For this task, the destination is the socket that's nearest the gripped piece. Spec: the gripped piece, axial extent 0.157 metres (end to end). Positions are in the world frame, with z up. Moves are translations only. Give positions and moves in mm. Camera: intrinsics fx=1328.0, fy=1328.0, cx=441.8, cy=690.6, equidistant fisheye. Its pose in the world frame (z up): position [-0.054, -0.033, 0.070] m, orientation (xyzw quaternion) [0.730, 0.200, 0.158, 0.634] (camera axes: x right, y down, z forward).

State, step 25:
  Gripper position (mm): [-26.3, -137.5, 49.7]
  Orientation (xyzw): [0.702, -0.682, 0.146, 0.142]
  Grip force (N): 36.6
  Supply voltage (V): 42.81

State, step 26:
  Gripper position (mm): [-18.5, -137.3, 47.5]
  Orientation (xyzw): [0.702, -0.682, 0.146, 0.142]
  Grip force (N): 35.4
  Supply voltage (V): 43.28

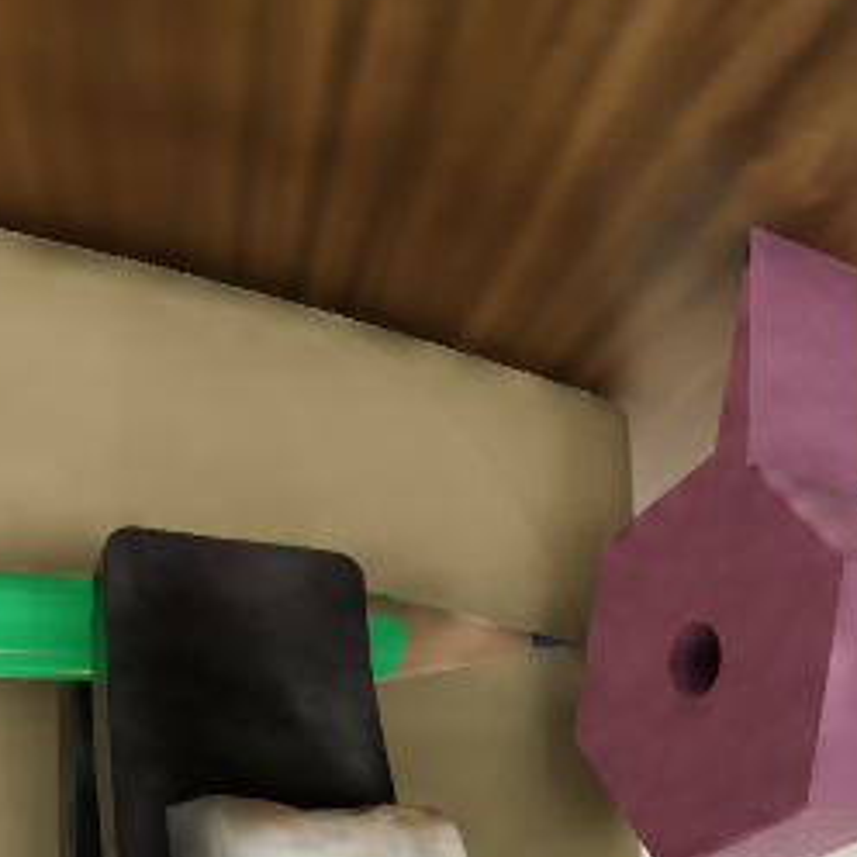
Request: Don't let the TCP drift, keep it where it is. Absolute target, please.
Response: [-18.5, -137.3, 47.5]
